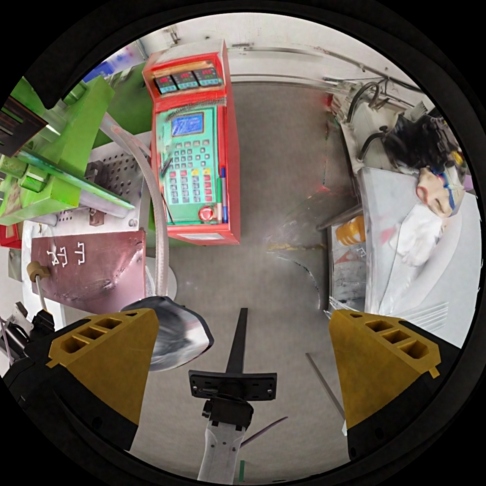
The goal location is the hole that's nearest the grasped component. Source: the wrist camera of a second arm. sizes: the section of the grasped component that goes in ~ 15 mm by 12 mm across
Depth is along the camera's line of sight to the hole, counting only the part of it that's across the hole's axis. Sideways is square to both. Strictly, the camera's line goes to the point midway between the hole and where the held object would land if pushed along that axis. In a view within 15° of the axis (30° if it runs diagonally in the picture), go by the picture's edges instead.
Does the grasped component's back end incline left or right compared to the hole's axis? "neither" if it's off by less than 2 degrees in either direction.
left
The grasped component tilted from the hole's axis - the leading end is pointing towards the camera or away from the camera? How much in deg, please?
away, 9 degrees
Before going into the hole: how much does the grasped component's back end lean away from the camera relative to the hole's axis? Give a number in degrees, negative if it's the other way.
-9
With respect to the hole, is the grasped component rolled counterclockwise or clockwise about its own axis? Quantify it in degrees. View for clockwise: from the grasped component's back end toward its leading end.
Hard to tell from this view: somewhere between 40 degrees clockwise and 42 degrees counterclockwise. I'd look again from closer, or from another side.
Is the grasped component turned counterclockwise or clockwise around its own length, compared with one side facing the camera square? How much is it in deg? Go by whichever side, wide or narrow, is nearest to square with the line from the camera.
Can't tell exactly from this view: somewhere between 37 degrees clockwise and 45 degrees counterclockwise. I'd look again from closer, or from another side.
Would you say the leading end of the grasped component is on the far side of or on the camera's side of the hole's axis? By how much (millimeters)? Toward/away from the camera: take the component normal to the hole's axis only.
Can't tell exactly from this view: somewhere between 8.0 mm to the camera's side and 15.0 mm to the far side. A closer look or another angle would help.
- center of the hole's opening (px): (36, 276)
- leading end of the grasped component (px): (37, 277)
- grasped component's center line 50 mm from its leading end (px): (39, 287)
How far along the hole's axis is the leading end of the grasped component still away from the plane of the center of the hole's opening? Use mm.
Can't tell exactly from this far: probably 0 to 18 mm. A closer look would help.
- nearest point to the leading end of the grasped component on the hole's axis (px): (37, 277)
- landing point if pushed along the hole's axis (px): (36, 276)
